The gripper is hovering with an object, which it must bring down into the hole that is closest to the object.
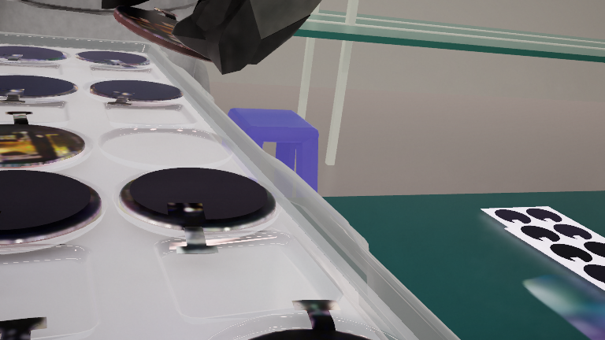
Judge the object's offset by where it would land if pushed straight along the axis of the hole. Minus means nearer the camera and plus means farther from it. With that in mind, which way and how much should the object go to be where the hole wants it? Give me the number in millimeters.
-13.8 mm

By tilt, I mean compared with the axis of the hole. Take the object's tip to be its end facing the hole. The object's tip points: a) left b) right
a

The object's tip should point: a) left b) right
b

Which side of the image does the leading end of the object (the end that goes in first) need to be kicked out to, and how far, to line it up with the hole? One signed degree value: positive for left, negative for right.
-16°

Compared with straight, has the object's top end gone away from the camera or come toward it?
Toward

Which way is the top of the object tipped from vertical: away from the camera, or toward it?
toward
